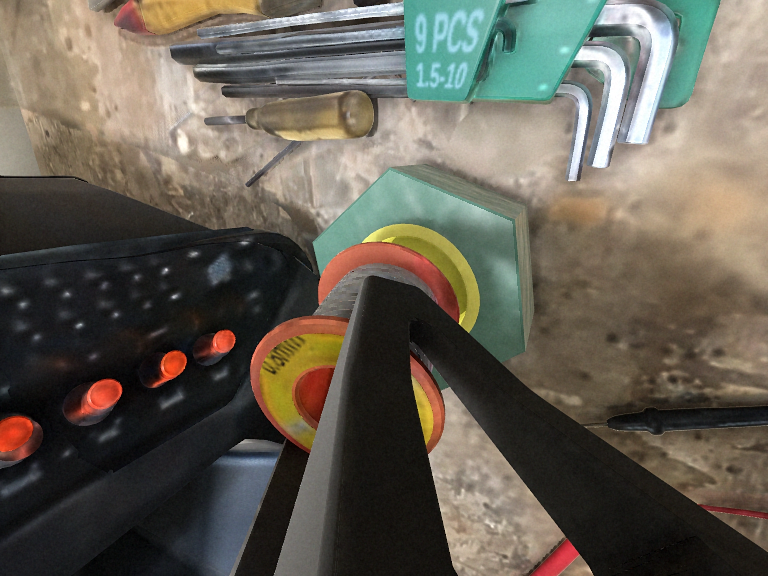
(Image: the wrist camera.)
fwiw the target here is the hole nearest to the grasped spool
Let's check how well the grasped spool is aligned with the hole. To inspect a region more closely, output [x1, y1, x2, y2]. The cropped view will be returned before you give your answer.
[280, 110, 560, 390]
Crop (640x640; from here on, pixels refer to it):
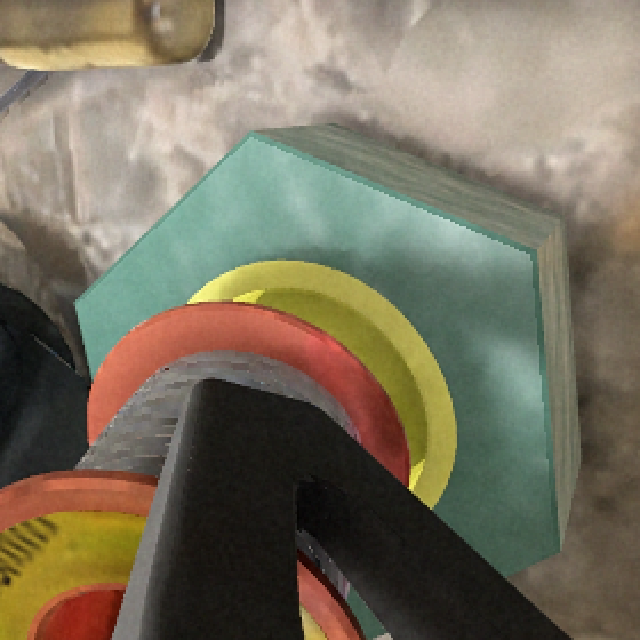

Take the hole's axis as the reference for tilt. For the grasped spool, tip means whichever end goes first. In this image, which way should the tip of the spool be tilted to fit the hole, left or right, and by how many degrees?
Right, 10 degrees

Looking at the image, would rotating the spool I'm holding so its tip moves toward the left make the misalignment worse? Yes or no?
Yes

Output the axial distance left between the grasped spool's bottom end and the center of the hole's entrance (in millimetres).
32.4 mm

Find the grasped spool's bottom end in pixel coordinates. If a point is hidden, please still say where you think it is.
(245, 448)

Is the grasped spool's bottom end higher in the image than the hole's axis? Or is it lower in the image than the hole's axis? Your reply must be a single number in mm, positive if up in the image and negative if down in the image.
7.3

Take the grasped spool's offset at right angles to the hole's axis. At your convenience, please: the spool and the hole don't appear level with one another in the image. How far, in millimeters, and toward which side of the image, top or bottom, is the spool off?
Toward the top, 7.3 mm

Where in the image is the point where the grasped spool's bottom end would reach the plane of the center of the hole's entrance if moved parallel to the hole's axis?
(322, 382)

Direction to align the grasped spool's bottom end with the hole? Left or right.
Left

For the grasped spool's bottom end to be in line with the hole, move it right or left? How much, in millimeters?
Left, 4.9 mm

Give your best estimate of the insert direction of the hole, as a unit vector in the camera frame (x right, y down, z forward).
[0.42, -0.31, 0.85]

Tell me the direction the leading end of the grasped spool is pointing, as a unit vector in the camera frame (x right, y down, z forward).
[0.25, -0.49, 0.83]

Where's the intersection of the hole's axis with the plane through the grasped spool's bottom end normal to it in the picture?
(215, 488)

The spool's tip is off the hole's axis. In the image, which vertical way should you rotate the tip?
Down

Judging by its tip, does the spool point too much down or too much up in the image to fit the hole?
up

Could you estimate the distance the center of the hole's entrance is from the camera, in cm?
15.4 cm
